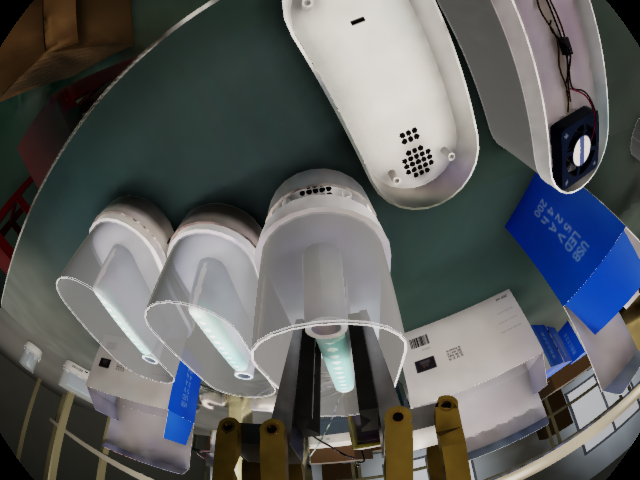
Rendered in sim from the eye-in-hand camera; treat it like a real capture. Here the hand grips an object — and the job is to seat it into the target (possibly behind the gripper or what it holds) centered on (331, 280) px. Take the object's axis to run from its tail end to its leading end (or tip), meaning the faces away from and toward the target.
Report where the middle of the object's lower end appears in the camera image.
(332, 295)
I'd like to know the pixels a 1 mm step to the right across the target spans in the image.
1.2
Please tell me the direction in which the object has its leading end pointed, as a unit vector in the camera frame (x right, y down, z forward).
[-0.04, -0.65, 0.76]
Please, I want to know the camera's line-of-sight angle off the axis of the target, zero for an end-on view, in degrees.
48
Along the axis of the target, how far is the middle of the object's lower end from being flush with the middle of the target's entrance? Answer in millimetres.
23.6 mm
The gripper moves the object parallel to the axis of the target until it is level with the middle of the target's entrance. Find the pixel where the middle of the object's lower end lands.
(329, 273)
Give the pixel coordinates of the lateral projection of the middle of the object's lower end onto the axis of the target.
(333, 303)
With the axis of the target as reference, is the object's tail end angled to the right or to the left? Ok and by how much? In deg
1° left
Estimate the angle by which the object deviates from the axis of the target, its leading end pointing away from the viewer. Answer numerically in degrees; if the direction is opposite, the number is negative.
-1
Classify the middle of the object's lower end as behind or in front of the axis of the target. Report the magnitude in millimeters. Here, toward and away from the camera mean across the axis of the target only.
9.2 mm in front
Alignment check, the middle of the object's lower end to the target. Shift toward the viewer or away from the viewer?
away
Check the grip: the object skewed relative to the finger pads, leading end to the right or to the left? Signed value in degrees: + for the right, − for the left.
0
